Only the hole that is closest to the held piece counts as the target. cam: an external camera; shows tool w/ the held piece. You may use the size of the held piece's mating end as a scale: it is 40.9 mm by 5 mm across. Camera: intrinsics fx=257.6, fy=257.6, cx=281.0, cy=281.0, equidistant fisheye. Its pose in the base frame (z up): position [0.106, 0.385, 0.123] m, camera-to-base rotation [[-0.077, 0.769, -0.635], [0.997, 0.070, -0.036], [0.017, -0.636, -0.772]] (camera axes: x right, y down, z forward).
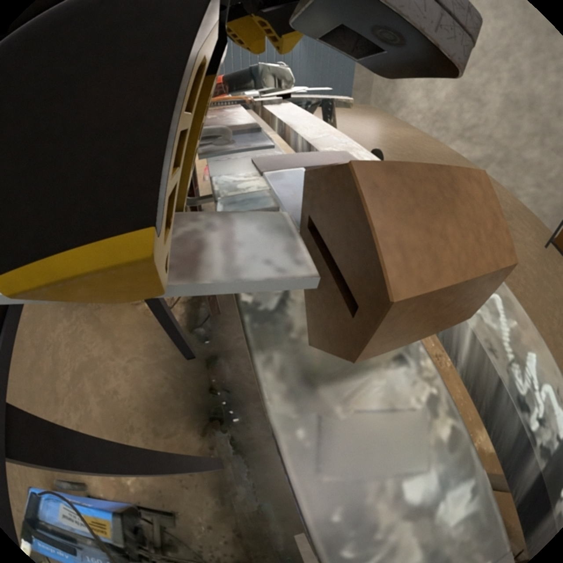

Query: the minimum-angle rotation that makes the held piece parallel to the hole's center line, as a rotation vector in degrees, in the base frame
[9, 3, 2]

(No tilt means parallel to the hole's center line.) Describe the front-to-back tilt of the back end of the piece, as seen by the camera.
Leaning toward the camera

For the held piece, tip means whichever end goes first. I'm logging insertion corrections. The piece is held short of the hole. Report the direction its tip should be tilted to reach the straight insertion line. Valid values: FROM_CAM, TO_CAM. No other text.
TO_CAM

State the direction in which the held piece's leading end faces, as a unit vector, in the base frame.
[-0.28, 0.95, -0.16]

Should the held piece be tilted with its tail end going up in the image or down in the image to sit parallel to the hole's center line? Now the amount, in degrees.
8° down

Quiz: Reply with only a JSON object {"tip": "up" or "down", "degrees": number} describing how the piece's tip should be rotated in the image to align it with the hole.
{"tip": "up", "degrees": 8}

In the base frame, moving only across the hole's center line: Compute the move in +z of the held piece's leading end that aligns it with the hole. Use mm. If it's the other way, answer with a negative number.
4

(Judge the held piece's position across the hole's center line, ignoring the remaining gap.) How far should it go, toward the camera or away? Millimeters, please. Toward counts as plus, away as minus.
+12 mm

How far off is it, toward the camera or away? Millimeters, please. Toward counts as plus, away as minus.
-12 mm

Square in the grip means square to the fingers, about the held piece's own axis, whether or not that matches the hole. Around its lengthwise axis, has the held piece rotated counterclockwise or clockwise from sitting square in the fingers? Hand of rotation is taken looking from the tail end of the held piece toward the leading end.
clockwise

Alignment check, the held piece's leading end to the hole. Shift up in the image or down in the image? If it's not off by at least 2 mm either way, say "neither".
down

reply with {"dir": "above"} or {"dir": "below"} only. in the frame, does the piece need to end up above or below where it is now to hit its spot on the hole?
{"dir": "below"}

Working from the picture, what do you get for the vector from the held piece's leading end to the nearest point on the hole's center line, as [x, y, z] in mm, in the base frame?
[12.1, 4.2, 3.8]

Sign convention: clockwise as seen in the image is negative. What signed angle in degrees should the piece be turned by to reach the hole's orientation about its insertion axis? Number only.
-6
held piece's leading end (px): (302, 244)
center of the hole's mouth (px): (328, 259)
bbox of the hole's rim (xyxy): [307, 214, 358, 319]
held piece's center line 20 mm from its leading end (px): (247, 245)
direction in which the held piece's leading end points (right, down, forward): [0.96, -0.05, 0.27]
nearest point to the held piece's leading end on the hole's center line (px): (315, 262)
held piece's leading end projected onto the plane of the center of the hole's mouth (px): (314, 242)
